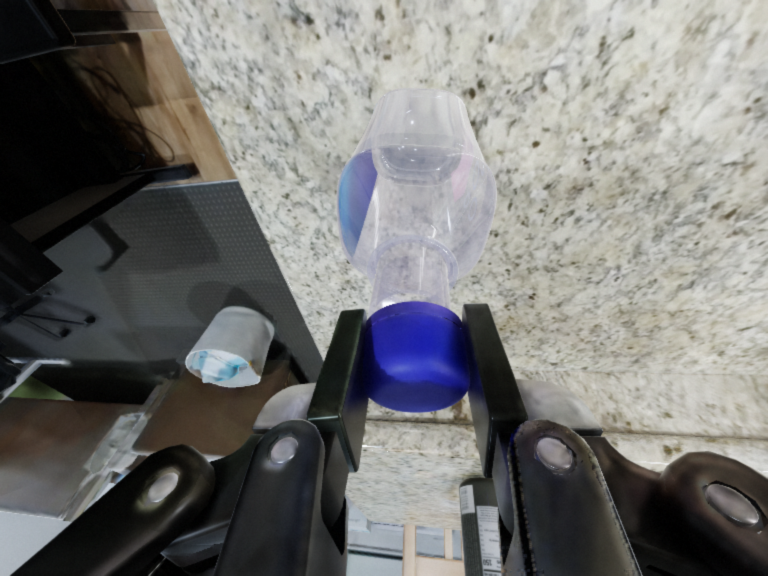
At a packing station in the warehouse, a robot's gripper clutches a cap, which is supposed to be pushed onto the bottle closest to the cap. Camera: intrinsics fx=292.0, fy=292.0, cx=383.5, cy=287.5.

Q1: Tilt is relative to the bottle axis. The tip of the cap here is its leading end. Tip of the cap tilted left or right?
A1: Left
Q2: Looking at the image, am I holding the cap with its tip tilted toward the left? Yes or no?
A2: Yes
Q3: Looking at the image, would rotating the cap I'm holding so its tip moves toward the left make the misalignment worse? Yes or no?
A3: Yes
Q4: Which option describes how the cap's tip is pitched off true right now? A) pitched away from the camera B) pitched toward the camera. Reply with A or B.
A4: B
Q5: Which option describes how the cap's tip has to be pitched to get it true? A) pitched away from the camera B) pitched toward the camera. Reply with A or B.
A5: A
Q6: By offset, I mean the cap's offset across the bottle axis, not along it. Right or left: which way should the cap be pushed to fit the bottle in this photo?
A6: It should be pushed to the left.
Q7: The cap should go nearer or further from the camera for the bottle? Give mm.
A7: Nearer, 4.7 mm.
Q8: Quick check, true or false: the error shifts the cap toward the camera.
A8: False
